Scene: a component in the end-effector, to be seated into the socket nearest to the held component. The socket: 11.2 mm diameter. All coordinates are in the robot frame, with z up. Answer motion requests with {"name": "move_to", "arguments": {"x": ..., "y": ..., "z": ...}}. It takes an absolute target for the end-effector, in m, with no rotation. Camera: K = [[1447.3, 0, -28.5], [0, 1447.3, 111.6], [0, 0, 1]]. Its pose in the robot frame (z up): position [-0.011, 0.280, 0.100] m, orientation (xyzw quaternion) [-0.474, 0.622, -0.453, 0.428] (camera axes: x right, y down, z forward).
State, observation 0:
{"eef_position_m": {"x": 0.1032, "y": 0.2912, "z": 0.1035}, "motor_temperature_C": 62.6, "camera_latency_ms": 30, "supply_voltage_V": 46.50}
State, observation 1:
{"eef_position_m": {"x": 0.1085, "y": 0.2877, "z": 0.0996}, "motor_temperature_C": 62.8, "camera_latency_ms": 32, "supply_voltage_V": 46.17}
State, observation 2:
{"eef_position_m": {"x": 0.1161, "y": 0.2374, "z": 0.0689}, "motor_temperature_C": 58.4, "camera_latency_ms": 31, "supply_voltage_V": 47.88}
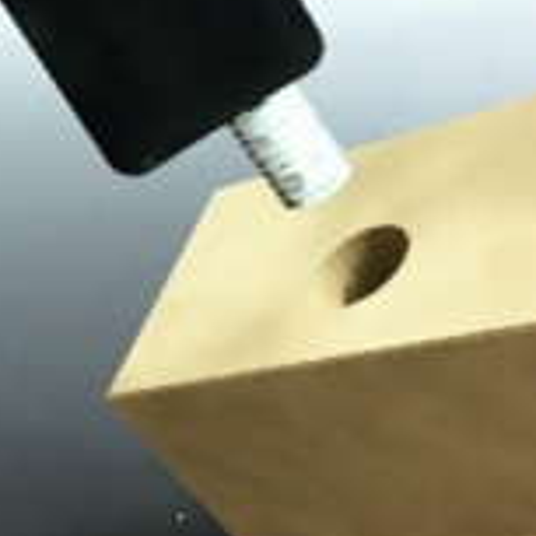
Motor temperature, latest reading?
58.4 C
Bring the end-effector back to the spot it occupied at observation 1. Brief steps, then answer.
Now at {"x": 0.1161, "y": 0.2374, "z": 0.0689}
Move by {"x": -0.0076, "y": 0.0503, "z": 0.0307}
x: 0.1161 - 0.0076 = 0.1085
y: 0.2374 + 0.0503 = 0.2877
z: 0.0689 + 0.0307 = 0.0996
So: {"name": "move_to", "arguments": {"x": 0.1085, "y": 0.2877, "z": 0.0996}}
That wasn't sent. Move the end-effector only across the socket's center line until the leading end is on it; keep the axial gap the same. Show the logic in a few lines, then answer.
Now at {"x": 0.1161, "y": 0.2374, "z": 0.0689}
Move by {"x": -0.0001, "y": 0.0016, "z": -0.0011}
x: 0.1161 - 0.0001 = 0.1160
y: 0.2374 + 0.0016 = 0.2390
z: 0.0689 - 0.0011 = 0.0678
So: {"name": "move_to", "arguments": {"x": 0.1160, "y": 0.2390, "z": 0.0678}}
